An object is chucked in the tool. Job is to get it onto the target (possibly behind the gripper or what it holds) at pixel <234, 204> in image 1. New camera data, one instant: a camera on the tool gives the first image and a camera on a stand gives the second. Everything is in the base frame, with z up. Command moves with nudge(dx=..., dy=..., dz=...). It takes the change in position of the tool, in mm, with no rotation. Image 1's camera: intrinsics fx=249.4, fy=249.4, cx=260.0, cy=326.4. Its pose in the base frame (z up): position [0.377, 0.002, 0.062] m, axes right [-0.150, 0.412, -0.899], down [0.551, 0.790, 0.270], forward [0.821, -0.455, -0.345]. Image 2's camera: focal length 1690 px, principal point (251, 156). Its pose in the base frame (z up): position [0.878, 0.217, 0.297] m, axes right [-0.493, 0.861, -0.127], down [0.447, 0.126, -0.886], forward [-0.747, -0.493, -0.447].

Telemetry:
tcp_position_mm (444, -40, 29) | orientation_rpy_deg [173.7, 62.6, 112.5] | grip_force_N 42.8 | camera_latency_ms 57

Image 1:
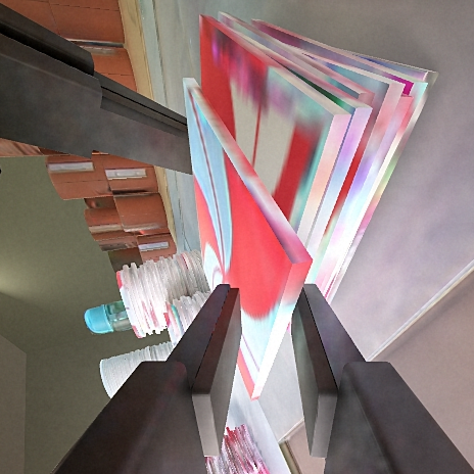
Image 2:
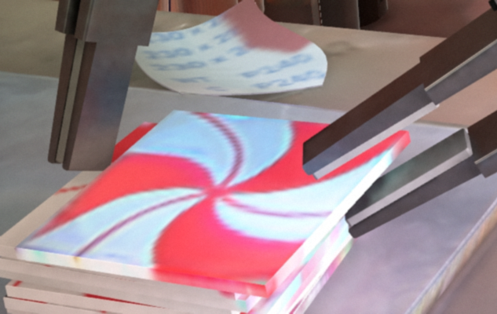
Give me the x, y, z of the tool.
(444, -40, 29)
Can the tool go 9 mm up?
nudge(dx=0, dy=0, dz=9)
